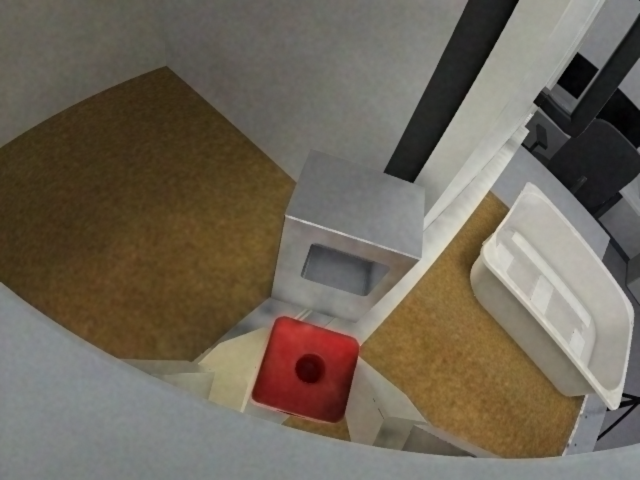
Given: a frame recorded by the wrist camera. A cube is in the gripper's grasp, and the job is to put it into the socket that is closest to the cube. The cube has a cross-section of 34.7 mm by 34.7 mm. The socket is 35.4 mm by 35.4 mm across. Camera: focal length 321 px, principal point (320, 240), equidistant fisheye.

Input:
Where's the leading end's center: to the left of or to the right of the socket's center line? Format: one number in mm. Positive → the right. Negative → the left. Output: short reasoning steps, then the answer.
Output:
Leading end at (312, 336), socket at (342, 272)
Gap along the axis ≈ 31.5 mm
Pushed straight in, it lands at (328, 273)
Its miss has a component of 13.1 px to the left
Scale that way ≈ 2.15 px/mm
Offset = 13.1 / 2.15 = 6.1 mm
Final answer: -6.1
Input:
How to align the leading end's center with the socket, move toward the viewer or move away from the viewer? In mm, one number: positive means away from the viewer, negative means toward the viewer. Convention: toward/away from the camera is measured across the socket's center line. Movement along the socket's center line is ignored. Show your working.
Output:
Leading end at (312, 336), socket at (342, 272)
Gap along the axis ≈ 31.5 mm
Pushed straight in, it lands at (328, 273)
Its miss has a component of 3.7 px away from the viewer
Scale that way ≈ 1.01 px/mm
Offset = 3.7 / 1.01 = 3.7 mm
Final answer: -3.7
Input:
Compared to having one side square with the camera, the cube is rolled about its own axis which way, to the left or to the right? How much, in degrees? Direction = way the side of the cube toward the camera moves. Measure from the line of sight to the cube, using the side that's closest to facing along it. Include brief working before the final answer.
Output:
Across its leading end, its midline runs from (274, 323) to (348, 347)
Square to the camera, that would run from (274, 325) to (350, 345)
So it's rolled about 8° to the right
Final answer: Right, 8°
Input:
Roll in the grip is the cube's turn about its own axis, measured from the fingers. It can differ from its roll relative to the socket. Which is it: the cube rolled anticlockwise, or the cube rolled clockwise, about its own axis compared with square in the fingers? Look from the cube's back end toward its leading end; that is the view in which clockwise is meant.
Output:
Clockwise
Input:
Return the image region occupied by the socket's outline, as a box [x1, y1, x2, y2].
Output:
[299, 241, 392, 297]
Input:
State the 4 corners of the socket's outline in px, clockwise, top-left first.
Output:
(312, 241), (392, 267), (365, 297), (299, 277)
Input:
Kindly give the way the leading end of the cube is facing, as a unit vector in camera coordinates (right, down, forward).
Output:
[0.24, -0.80, 0.55]
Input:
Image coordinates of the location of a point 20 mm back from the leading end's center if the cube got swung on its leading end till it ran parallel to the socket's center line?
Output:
(300, 380)
